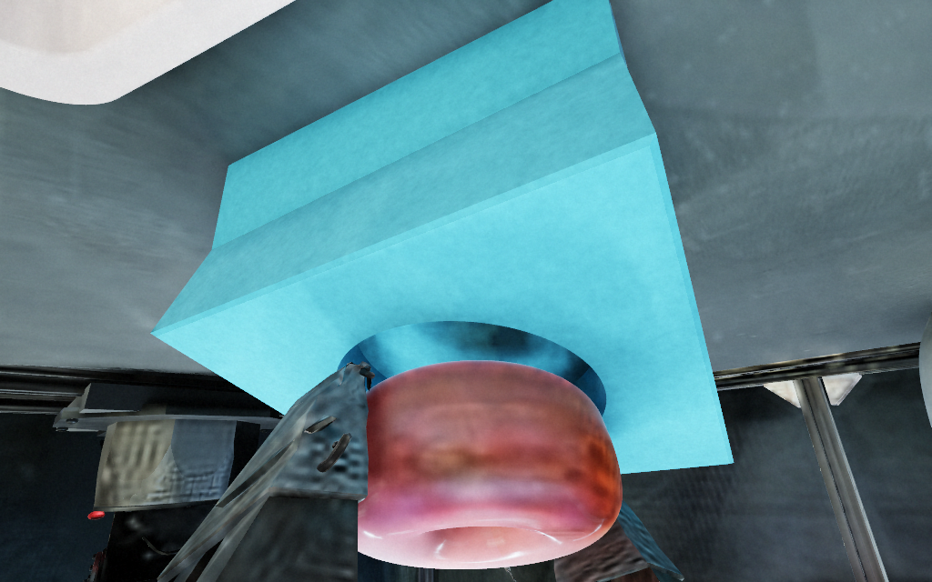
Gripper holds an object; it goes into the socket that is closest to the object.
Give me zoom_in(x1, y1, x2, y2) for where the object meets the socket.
zoom_in(180, 92, 670, 582)
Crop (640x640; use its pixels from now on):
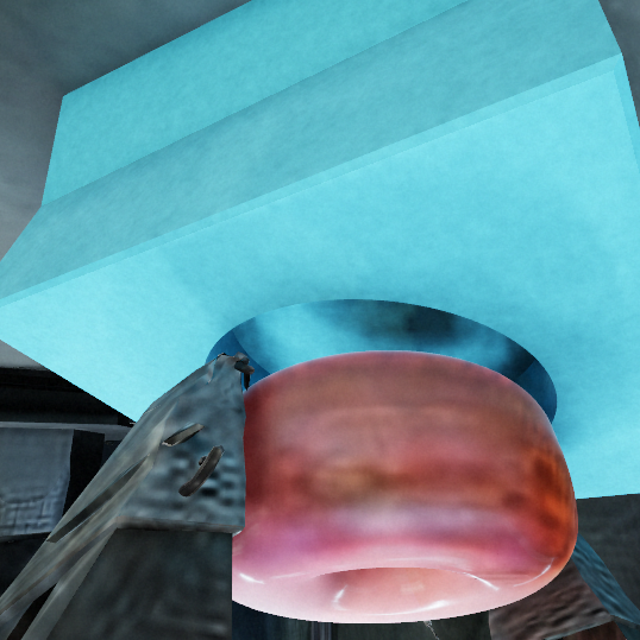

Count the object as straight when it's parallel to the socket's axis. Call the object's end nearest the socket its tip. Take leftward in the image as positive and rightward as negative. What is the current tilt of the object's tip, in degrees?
6°

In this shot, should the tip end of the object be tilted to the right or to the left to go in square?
It should be tilted to the right.

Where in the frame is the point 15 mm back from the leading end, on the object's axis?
(382, 512)

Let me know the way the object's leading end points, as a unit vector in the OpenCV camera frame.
[-0.02, -0.74, 0.68]

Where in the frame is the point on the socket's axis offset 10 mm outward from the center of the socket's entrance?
(371, 462)

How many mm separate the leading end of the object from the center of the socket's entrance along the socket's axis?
3.0 mm

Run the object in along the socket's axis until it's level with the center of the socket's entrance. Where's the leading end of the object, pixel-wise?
(381, 408)

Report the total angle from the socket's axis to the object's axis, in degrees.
6
